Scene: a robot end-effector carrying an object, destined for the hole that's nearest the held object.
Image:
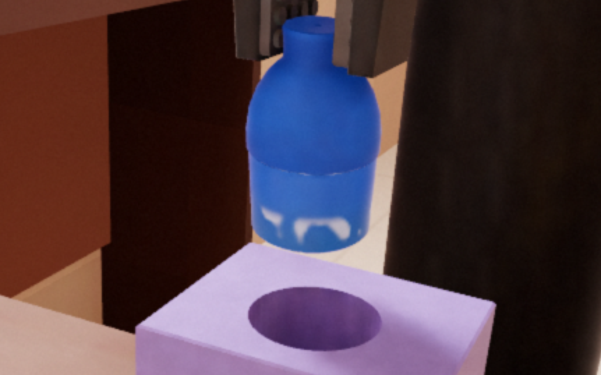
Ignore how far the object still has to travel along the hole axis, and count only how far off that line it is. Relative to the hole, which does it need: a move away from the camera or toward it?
toward

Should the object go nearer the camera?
Yes

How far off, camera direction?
5.2 mm too far from the camera.

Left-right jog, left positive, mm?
-2.4 mm

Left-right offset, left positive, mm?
2.4 mm

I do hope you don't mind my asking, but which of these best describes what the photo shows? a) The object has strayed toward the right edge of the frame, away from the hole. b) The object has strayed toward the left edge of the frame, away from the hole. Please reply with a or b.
b

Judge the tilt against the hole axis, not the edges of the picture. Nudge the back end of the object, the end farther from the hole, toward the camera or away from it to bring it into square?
Away from it

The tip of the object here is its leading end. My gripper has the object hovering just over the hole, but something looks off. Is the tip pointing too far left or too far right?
Too far right.
